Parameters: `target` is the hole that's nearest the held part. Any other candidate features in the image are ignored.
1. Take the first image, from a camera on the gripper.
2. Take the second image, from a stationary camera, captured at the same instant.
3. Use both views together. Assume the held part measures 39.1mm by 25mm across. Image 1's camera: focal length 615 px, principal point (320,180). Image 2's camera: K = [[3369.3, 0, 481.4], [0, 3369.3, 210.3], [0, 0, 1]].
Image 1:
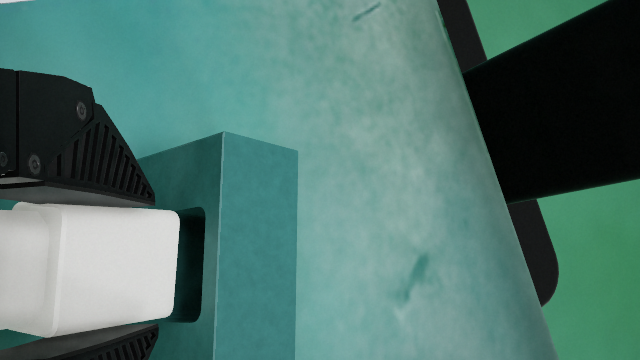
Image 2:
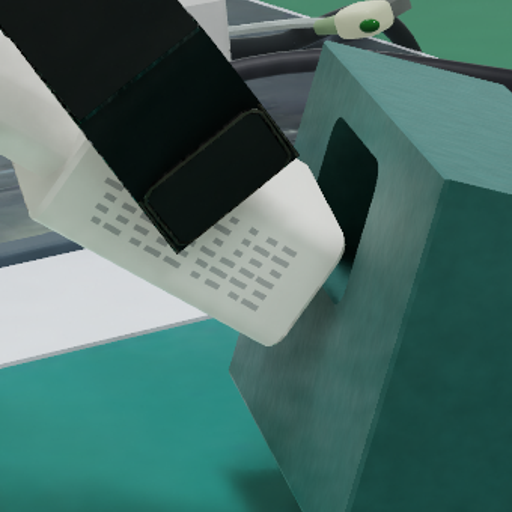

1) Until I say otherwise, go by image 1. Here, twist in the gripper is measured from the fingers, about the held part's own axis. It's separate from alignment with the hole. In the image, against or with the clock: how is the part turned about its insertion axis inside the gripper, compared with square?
with the clock
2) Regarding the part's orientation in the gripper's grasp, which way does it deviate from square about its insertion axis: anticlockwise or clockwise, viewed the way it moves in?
Clockwise
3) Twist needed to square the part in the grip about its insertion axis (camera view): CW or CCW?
CCW
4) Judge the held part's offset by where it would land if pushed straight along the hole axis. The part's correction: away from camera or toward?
Toward the camera.
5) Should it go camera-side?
Yes.
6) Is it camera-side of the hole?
No.
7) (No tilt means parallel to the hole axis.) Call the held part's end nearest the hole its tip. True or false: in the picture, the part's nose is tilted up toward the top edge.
True
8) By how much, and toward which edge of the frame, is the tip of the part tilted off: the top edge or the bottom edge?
5° toward the top edge
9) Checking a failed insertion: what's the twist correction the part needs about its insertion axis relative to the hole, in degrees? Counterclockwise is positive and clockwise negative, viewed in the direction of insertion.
8°
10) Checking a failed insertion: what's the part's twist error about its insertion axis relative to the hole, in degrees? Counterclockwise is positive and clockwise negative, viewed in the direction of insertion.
-8°
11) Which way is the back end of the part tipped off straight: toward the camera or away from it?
The back end is tipped toward the camera.
